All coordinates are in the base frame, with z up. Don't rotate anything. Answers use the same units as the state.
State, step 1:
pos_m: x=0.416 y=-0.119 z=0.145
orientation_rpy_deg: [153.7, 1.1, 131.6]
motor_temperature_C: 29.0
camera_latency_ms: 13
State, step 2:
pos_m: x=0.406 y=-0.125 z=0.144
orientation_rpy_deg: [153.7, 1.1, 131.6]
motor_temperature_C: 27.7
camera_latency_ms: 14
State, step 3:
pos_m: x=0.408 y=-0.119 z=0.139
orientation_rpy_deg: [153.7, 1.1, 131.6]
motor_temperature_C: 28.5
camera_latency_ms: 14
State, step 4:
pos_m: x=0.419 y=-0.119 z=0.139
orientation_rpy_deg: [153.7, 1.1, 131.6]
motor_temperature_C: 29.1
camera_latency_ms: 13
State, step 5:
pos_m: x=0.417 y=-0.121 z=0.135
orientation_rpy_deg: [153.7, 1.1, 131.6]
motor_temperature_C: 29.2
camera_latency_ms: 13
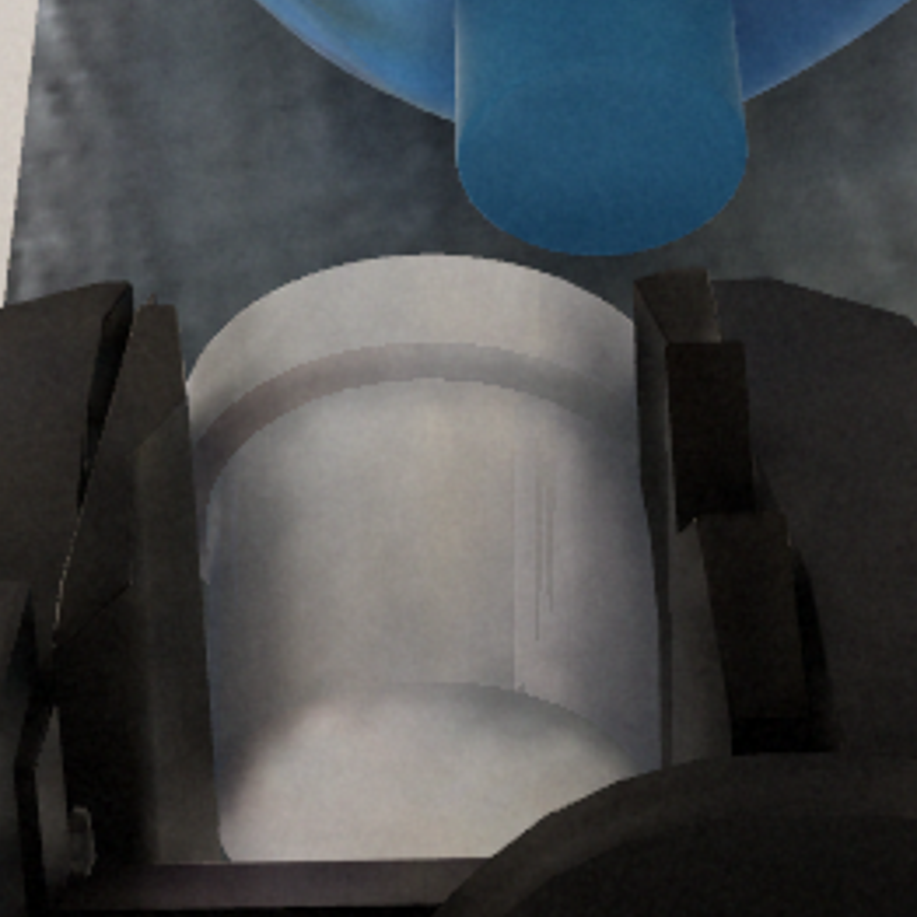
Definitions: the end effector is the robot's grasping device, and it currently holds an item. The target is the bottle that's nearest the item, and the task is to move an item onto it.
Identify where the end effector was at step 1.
x=0.416 y=-0.119 z=0.145
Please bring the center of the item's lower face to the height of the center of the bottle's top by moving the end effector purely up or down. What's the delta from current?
x=0.000 y=0.000 z=-0.015
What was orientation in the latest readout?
[153.7, 1.1, 131.6]
